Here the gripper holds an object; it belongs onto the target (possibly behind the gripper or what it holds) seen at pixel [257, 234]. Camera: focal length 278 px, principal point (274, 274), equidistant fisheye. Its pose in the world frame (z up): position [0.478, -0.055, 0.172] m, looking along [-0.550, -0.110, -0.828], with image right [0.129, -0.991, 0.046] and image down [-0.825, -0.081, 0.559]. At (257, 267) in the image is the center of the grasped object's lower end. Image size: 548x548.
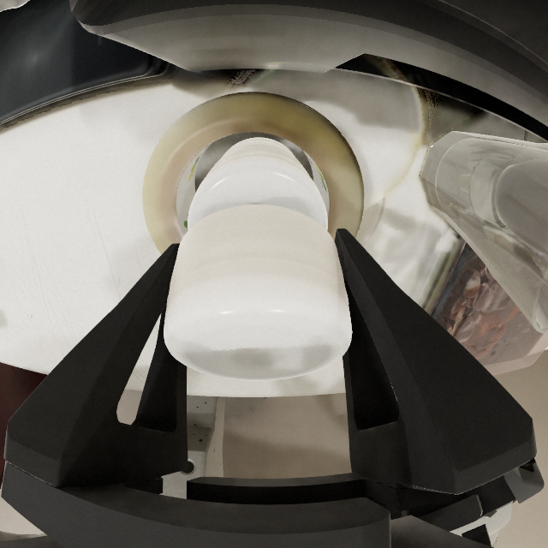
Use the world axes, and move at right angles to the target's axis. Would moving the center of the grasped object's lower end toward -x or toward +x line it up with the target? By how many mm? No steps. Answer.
+x, 6.8 mm
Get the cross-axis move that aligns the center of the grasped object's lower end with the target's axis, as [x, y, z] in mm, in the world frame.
[6.8, 0.7, 0.0]
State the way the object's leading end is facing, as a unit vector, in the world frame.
[0.32, 0.03, -0.95]
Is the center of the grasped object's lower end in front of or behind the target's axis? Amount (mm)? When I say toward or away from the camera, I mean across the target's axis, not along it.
Behind, 6.8 mm
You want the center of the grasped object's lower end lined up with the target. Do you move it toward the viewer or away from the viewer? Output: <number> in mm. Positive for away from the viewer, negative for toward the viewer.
-6.8
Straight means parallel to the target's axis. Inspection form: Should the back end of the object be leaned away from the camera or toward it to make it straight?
The back end should be leaned 19° toward the camera.
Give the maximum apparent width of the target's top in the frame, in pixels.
138 px
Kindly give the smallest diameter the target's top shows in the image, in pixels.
124 px
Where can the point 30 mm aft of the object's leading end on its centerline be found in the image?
(258, 352)
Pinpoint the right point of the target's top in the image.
(326, 236)
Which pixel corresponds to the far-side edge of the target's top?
(257, 290)
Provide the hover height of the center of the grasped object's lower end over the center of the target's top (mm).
11.1 mm
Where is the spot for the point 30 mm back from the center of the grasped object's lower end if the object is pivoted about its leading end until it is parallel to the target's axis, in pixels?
(257, 333)
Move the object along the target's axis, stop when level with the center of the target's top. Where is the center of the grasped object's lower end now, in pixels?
(257, 251)
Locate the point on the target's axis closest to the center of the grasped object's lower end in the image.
(257, 249)
